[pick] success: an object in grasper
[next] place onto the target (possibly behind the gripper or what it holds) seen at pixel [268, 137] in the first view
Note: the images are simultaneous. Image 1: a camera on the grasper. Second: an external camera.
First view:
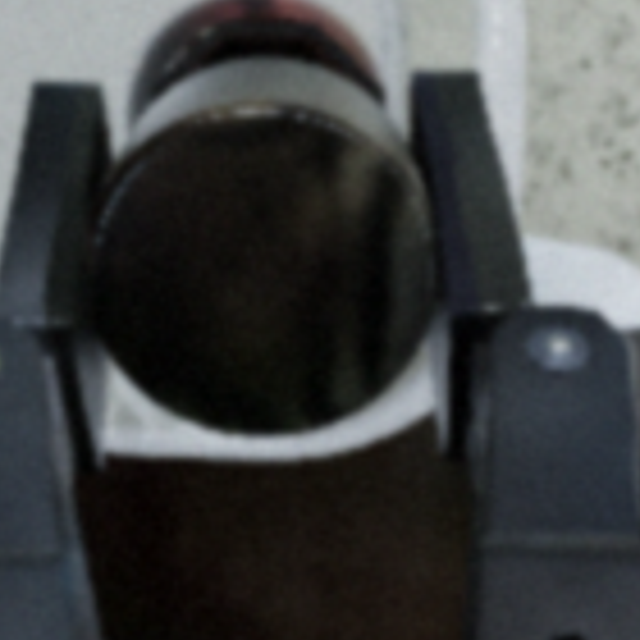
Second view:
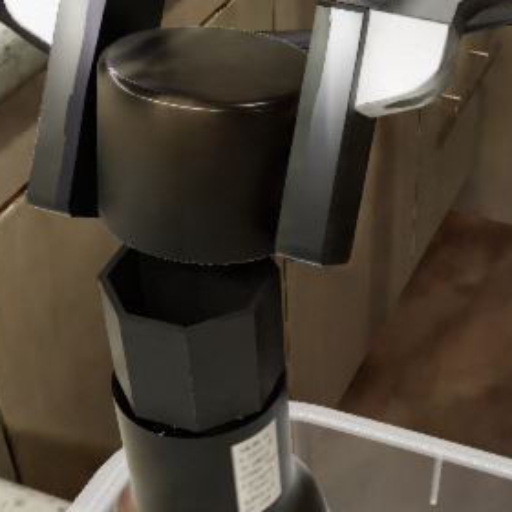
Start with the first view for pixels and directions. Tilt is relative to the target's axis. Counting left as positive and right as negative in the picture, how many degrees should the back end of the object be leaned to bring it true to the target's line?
-2°
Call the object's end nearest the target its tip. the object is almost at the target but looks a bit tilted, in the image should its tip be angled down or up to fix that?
its tip should be angled down.
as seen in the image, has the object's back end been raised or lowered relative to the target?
it's been lowered.
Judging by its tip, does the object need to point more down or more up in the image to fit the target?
down
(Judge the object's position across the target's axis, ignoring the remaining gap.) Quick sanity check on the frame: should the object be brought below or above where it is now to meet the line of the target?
Above
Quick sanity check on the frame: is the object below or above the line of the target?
Below
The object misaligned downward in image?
Yes
